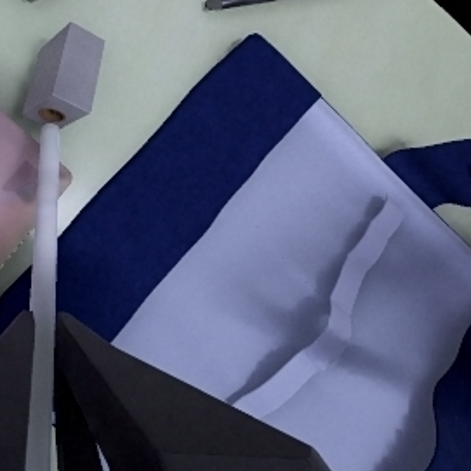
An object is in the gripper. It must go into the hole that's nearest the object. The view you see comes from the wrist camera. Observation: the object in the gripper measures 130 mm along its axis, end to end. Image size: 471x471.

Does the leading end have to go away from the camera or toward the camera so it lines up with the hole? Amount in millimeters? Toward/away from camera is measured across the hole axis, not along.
Toward, 3.5 mm

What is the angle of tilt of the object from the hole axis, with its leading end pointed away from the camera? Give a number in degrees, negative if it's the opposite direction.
13

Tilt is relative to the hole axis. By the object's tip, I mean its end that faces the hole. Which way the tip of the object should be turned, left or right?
It should be turned to the right.

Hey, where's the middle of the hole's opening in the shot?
(51, 115)

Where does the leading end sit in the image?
(50, 127)

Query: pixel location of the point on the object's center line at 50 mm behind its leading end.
(44, 253)

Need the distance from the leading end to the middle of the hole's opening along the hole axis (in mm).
3.4 mm

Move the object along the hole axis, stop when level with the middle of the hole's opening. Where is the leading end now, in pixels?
(52, 119)

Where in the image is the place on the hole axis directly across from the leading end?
(49, 123)

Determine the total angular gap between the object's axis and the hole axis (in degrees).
16°
